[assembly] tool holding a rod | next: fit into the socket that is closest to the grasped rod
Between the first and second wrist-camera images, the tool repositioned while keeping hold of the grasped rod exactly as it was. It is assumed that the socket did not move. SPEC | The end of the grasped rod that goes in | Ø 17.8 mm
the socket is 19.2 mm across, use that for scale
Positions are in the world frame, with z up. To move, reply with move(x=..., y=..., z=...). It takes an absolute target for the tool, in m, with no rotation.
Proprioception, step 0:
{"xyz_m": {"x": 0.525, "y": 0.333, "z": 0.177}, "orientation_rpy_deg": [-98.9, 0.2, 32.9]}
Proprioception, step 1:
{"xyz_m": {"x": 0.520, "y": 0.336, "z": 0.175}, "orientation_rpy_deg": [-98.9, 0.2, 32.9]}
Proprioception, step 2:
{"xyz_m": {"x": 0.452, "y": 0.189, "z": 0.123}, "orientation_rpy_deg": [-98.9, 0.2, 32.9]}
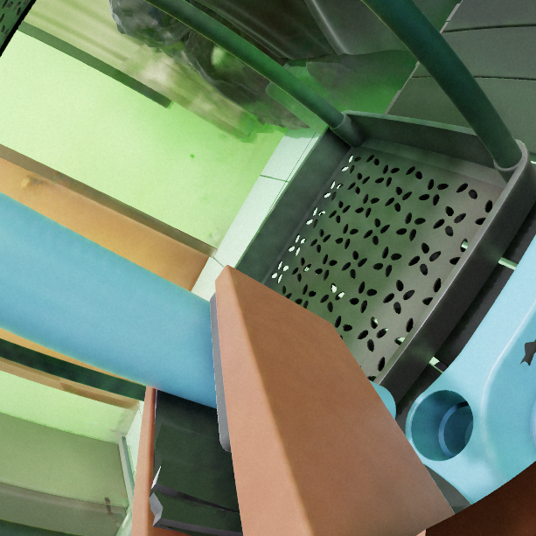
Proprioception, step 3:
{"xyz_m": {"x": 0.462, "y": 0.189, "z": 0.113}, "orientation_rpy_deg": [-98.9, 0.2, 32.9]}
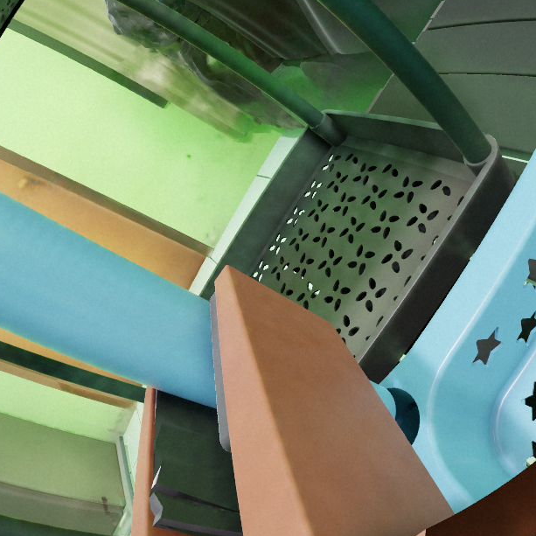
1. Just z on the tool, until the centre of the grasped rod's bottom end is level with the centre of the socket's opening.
move(x=0.462, y=0.189, z=0.111)
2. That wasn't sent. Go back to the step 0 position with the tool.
move(x=0.525, y=0.333, z=0.177)
